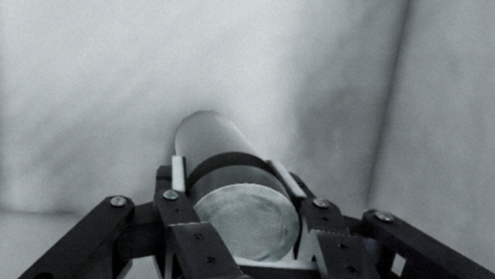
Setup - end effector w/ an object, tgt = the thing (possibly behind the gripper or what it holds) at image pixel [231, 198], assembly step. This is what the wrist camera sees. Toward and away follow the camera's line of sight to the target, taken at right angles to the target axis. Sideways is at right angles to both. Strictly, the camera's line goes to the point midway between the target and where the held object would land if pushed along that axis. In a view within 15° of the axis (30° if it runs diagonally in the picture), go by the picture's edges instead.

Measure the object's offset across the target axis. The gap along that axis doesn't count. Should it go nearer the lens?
Yes
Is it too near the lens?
No
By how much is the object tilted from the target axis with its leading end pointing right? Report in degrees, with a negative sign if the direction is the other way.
6
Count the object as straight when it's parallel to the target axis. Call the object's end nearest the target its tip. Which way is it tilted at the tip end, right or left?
right
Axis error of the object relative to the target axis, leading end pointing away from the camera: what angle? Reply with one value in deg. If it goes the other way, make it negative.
-9
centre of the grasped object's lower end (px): (235, 209)
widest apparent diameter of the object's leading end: 105 px
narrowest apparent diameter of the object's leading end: 82 px
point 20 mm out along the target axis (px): (242, 224)
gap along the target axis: 4.8 mm
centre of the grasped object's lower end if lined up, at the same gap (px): (234, 204)
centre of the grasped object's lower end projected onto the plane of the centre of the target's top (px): (233, 203)
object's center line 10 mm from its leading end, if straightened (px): (241, 222)
